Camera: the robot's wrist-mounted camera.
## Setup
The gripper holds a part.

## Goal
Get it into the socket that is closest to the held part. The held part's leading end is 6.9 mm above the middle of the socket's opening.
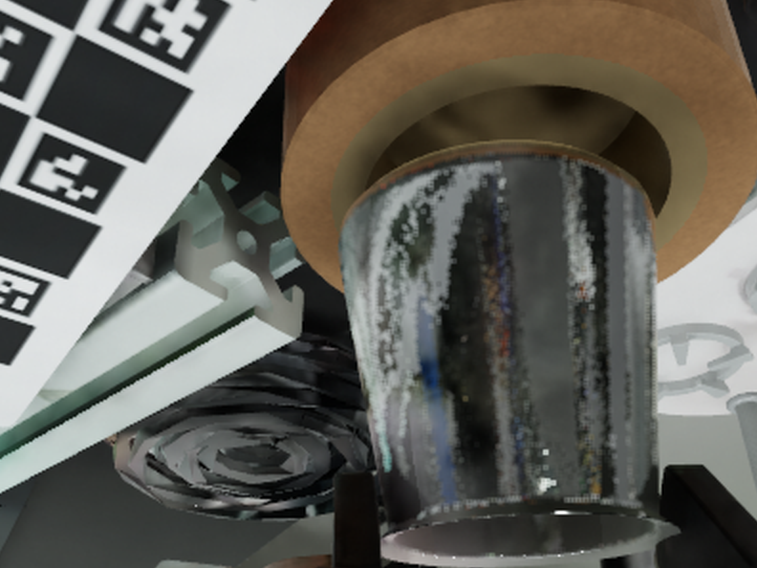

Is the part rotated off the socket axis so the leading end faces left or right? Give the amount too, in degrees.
2° right
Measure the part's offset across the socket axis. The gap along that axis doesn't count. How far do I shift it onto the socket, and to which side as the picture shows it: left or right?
5.3 mm to the right
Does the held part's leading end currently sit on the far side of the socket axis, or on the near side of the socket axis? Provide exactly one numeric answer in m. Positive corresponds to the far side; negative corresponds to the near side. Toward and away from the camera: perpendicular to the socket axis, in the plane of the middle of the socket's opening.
-0.0046
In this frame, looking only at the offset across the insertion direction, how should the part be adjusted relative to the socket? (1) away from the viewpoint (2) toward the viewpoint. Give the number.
1
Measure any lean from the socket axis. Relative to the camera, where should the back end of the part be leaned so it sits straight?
Toward the camera
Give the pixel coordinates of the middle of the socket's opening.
(514, 202)
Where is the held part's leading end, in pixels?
(490, 217)
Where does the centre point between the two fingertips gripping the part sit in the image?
(515, 509)
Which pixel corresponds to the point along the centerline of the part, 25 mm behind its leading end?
(498, 328)
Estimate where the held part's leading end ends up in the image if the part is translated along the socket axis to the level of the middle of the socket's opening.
(487, 192)
